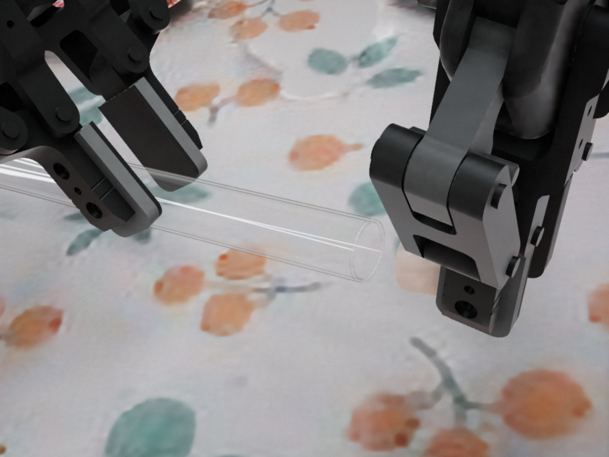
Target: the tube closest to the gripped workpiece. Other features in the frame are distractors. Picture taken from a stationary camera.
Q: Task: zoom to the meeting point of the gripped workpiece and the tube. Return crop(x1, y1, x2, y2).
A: crop(330, 190, 450, 310)
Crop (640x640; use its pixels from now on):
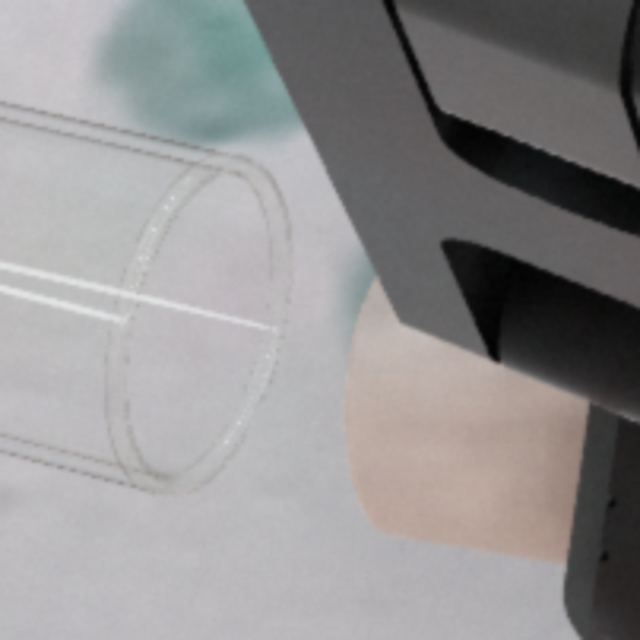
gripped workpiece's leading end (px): [396, 391]
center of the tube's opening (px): [209, 327]
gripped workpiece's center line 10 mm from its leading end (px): [568, 405]
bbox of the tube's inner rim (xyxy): [131, 176, 285, 477]
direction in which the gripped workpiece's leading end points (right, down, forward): [-0.89, -0.06, 0.46]
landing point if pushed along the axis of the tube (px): [211, 345]
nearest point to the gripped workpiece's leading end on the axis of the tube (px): [395, 373]
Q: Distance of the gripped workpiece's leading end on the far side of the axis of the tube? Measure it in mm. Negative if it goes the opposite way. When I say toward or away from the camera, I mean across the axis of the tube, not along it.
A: 0.7
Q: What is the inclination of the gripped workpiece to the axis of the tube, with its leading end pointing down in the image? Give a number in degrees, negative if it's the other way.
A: 8.8
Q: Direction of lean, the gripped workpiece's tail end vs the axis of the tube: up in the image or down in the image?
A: up
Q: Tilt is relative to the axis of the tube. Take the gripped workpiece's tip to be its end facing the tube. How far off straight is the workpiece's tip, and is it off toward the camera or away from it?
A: 2.7°, toward the camera
